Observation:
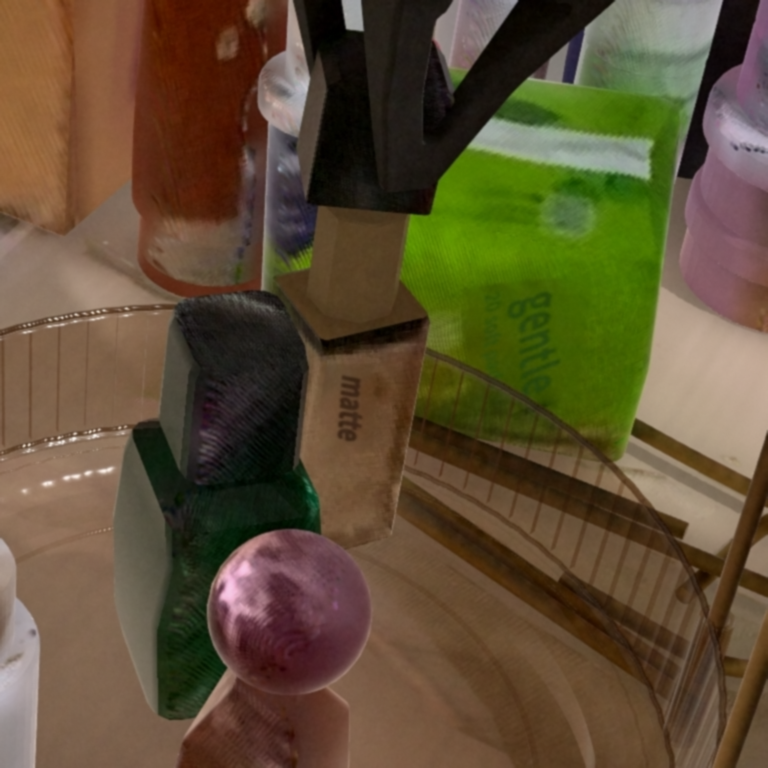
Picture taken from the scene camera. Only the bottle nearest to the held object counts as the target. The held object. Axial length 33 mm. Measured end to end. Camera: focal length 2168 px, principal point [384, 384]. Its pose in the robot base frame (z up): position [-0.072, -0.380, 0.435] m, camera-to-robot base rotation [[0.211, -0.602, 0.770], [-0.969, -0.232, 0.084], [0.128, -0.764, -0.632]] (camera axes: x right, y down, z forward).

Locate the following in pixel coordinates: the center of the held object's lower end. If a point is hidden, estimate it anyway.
[362, 179]

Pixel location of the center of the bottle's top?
[366, 199]

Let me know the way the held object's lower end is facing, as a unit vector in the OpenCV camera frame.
[-0.19, 0.78, 0.59]

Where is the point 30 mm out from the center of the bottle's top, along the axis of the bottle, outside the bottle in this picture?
[381, 96]

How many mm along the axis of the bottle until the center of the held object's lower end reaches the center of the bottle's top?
5.3 mm

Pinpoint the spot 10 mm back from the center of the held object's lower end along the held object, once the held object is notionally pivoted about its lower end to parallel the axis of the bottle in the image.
[367, 145]

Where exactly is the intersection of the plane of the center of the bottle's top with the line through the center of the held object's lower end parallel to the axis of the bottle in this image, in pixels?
[360, 196]

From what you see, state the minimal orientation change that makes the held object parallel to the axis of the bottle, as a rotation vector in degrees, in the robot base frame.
[-3, -3, 0]

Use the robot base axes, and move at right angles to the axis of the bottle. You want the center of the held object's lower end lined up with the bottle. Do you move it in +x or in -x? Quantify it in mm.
0.6 mm -x

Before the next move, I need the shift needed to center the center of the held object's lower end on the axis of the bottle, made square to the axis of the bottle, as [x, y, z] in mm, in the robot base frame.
[-0.6, -1.7, 0.0]

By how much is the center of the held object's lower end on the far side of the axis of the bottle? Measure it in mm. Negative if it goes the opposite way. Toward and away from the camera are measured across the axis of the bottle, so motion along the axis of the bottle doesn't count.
0.9

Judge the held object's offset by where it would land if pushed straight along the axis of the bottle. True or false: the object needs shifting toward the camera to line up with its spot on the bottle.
True

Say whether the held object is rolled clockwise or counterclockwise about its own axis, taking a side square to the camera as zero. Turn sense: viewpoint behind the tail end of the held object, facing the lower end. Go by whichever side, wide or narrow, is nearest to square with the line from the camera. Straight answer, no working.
Counterclockwise

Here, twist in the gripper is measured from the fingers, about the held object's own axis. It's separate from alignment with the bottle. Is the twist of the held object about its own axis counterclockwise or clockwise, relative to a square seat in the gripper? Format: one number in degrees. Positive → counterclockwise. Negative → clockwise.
-23

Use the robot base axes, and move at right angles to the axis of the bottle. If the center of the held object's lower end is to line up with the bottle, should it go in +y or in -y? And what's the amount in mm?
1.7 mm -y

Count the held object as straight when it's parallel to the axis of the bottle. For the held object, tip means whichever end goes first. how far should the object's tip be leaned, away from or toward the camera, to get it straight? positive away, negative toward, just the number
+3°

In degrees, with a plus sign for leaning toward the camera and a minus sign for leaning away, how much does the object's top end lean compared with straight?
-3°
